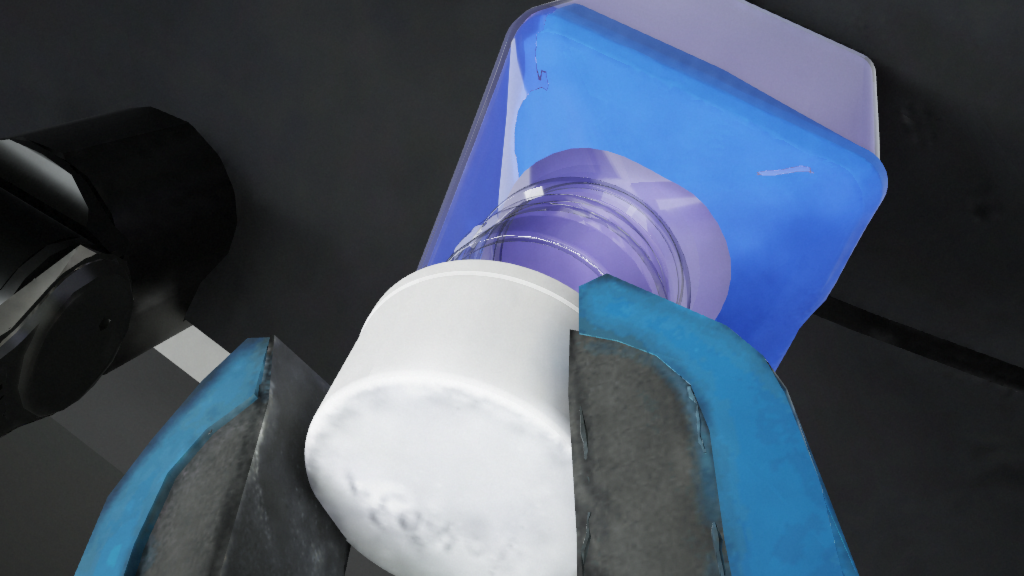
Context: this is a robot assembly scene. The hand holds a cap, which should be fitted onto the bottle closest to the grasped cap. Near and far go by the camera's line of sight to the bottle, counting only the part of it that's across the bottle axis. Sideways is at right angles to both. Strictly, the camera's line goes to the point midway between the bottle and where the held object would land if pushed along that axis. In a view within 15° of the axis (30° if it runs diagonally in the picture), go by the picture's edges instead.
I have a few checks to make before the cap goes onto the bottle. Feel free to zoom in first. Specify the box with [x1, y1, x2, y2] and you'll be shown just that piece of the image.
[190, 116, 650, 576]
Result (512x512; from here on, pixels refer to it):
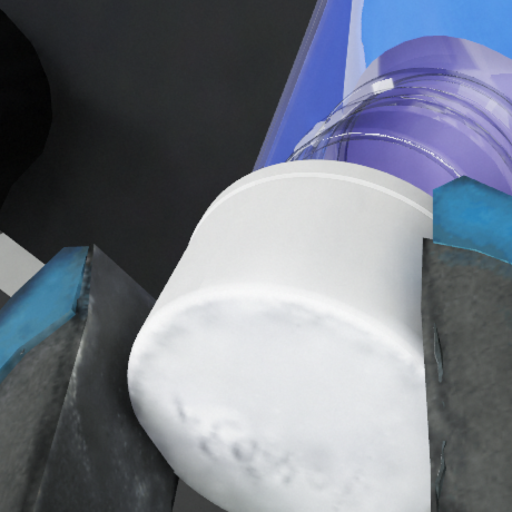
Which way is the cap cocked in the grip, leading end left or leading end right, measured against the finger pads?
Right
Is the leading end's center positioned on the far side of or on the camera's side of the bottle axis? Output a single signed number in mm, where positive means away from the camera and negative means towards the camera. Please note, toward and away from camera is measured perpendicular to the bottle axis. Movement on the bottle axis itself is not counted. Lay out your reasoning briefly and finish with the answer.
Leading end at (343, 294), bottle at (375, 246)
Gap along the axis ≈ 10.0 mm
Pushed straight on, it lands at (368, 262)
Its miss has a component of 17.4 px away from the camera
Scale that way ≈ 6.41 px/mm
Offset = 17.4 / 6.41 = 2.7 mm
=> 2.7
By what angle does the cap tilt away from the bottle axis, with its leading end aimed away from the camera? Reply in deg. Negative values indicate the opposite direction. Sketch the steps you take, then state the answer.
Leading end at (343, 294)
20 mm back along its center line: (297, 406)
If it were straight, that would be at (281, 371)
The difference has a component of 20.6 px away from the camera
At about 7.13 px/mm, that's 20.6 / 7.13 = 2.9 mm
Its back end leans asin(2.9 / 20) = 8° that way, so its leading end points towards the camera
=> -8
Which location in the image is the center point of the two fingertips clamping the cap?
(307, 264)
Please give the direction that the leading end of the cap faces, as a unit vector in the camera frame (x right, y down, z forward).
[0.25, -0.55, 0.80]
